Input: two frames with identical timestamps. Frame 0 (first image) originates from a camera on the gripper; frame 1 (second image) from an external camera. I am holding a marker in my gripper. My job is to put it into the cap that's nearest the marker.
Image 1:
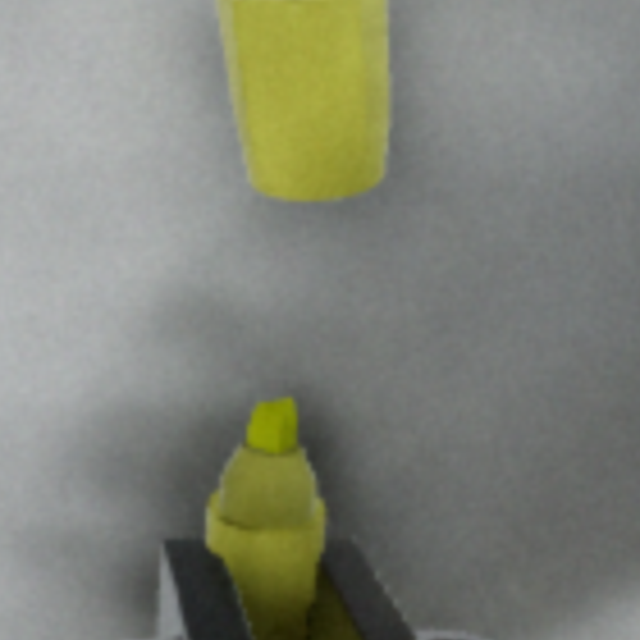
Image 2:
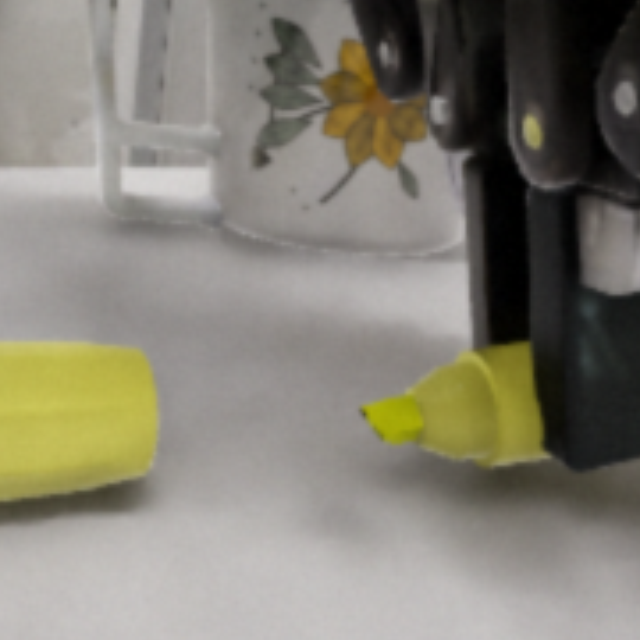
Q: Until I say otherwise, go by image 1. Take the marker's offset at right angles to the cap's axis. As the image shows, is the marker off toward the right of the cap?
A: No
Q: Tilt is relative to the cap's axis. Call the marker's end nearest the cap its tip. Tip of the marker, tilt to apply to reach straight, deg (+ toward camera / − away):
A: 10°
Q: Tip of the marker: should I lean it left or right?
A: Left.
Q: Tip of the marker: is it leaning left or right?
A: Right.
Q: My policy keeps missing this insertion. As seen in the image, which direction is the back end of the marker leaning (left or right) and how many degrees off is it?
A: Left, 7 degrees
